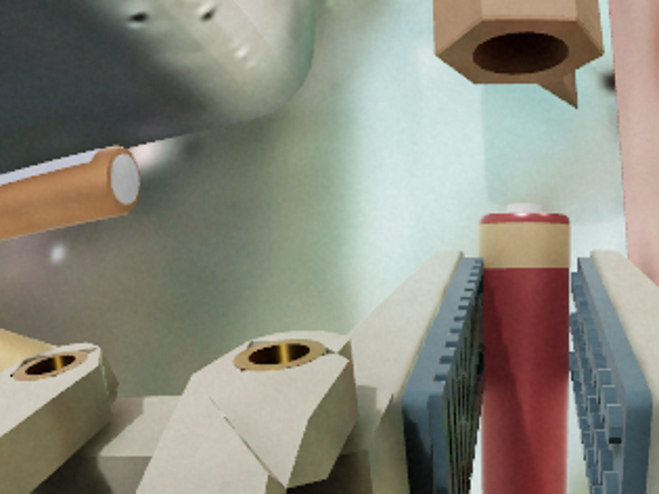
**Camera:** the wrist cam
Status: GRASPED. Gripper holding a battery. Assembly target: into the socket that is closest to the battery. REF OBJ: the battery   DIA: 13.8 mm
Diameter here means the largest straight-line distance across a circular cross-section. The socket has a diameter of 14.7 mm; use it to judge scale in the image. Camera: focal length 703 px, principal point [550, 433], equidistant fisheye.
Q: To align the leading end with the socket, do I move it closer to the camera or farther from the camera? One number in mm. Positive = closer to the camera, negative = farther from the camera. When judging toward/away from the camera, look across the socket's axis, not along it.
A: 3.8

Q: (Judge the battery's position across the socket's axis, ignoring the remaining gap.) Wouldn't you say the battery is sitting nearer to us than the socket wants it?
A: No

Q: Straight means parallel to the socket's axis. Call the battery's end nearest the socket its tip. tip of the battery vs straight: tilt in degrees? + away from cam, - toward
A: -10°

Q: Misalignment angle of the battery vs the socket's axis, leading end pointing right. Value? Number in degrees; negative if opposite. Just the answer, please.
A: 4

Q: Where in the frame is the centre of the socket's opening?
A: [520, 54]

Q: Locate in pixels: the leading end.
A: [524, 205]

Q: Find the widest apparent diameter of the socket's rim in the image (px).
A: 97

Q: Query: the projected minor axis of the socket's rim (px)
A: 42

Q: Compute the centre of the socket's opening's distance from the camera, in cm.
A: 11.3 cm

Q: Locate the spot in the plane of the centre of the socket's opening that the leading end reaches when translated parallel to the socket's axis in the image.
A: [515, 65]

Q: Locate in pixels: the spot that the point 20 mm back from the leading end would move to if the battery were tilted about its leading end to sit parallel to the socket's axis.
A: [533, 335]
